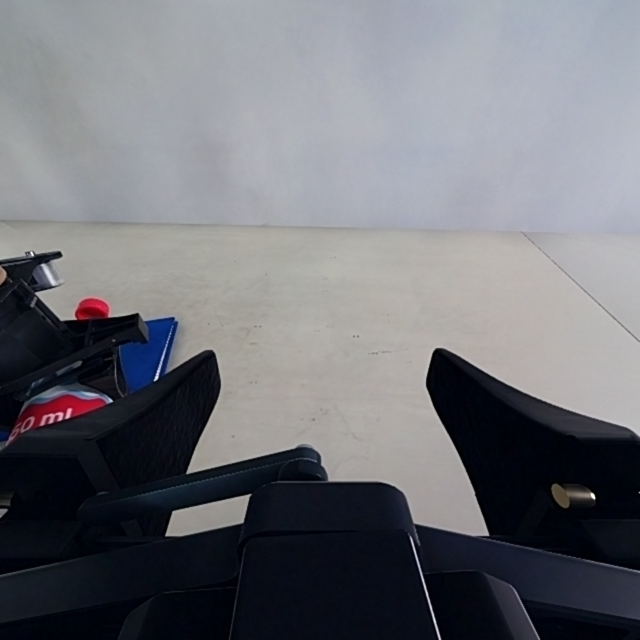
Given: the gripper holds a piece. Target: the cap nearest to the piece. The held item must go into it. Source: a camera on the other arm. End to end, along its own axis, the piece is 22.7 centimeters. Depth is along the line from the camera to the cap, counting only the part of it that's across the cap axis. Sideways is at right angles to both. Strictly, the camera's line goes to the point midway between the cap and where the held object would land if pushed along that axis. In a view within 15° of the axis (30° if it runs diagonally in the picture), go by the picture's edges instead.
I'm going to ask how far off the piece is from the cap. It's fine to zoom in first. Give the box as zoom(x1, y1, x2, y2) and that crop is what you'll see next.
zoom(40, 280, 140, 380)
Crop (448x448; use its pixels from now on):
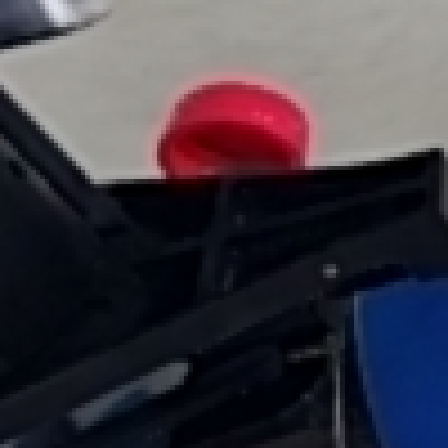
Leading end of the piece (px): (248, 199)
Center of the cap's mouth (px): (232, 162)
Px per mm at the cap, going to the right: 4.7
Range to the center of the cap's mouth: 43.4 cm
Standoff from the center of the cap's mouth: 12.9 mm
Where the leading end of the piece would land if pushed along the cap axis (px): (257, 167)

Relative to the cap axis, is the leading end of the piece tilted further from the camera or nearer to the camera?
Further

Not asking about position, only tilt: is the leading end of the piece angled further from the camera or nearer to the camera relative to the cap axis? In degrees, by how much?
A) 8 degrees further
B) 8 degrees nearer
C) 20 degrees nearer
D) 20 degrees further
A

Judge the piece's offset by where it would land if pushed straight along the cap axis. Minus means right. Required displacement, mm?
5.5 mm

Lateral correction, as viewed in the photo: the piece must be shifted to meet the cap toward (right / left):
Left

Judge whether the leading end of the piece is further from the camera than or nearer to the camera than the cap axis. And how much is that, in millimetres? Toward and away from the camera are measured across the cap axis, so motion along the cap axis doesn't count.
Further, 0.3 mm
